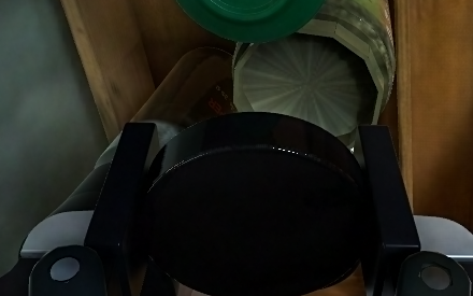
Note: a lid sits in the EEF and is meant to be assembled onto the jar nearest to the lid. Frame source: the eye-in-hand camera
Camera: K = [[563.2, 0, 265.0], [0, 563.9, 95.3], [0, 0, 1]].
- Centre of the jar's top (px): [305, 97]
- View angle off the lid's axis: 46°
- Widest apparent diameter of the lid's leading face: 219 px
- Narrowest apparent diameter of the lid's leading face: 154 px
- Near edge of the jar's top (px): [325, 30]
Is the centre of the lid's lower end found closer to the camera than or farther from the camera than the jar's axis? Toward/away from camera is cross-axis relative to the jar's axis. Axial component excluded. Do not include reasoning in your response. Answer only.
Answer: Farther
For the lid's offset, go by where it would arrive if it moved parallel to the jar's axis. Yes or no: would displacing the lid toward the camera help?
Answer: Yes
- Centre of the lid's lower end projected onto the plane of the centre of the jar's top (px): [284, 101]
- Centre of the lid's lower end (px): [255, 196]
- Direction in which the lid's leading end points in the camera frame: [0.00, -0.59, 0.81]
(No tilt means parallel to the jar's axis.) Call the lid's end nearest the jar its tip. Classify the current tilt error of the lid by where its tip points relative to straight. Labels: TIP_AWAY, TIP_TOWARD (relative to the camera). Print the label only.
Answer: TIP_TOWARD
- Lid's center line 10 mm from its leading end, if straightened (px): [246, 227]
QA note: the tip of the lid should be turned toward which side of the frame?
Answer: Right
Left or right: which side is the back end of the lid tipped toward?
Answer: Right
